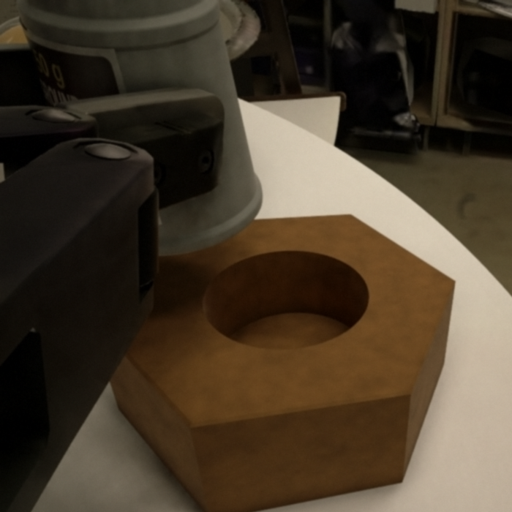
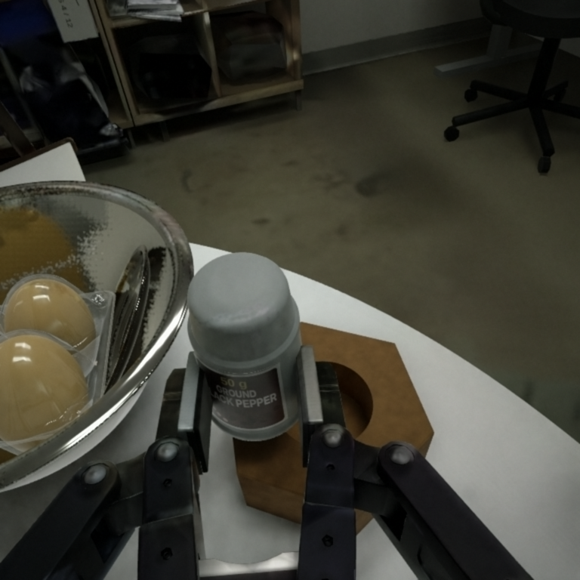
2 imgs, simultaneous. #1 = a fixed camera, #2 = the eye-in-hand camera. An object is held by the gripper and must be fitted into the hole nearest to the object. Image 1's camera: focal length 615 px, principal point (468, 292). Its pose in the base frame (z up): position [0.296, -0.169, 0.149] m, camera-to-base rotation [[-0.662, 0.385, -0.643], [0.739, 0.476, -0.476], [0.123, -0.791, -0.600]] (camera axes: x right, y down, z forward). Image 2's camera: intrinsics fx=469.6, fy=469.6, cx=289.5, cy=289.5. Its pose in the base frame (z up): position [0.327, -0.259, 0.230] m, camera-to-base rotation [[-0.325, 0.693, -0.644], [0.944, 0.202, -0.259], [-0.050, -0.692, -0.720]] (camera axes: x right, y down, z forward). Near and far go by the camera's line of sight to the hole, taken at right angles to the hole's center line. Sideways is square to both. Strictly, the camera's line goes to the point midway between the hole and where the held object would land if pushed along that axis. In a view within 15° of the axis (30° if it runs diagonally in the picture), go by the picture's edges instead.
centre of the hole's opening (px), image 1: (288, 295)
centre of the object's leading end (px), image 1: (176, 205)
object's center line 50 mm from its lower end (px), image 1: (126, 7)
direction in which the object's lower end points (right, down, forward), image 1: [-0.11, 0.74, 0.67]
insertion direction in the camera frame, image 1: [-0.12, 0.79, 0.60]
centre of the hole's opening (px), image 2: (323, 401)
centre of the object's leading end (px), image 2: (257, 390)
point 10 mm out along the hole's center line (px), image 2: (323, 390)
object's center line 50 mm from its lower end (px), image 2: (244, 321)
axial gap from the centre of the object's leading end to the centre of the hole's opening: 24 mm
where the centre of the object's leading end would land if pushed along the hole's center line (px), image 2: (262, 418)
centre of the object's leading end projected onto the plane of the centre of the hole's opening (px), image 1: (189, 277)
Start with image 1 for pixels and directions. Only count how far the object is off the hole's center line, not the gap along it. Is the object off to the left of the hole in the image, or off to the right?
It's off to the left.
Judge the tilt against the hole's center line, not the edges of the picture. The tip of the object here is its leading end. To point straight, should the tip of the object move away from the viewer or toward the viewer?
toward
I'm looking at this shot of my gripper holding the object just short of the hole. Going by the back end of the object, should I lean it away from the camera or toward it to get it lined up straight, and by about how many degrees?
Away from the camera, 4°
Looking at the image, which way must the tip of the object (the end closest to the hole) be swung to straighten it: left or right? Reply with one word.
left
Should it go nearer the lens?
Yes
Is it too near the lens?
No
